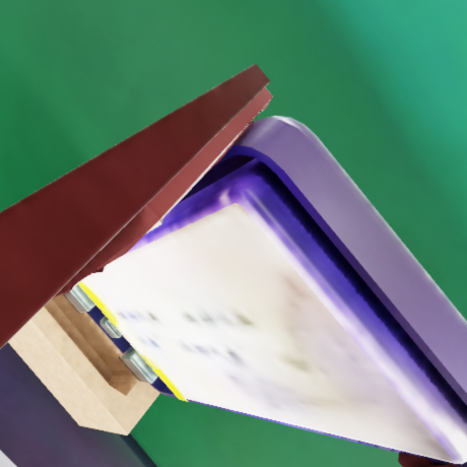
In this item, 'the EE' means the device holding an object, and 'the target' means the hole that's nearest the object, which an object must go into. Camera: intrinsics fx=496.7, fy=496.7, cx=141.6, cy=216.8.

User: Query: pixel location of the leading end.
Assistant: [109, 325]
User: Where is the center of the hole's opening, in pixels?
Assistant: [85, 330]
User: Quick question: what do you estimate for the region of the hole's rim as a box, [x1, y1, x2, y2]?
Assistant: [27, 265, 139, 392]
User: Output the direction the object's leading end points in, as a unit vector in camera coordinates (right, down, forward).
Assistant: [-0.36, 0.22, 0.91]
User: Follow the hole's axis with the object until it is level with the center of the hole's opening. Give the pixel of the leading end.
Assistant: [84, 329]
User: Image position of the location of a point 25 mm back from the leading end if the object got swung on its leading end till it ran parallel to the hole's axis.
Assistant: [141, 319]
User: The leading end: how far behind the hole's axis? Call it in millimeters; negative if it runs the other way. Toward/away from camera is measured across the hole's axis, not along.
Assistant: 0
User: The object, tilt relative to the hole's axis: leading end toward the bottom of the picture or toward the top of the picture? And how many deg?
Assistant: Up, 2°
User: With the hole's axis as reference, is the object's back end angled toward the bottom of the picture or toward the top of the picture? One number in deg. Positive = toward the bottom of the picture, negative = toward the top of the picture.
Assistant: 2
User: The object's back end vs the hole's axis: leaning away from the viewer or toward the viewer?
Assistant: Toward
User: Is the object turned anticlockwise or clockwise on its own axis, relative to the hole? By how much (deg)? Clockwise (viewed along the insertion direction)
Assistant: Anticlockwise, 1°
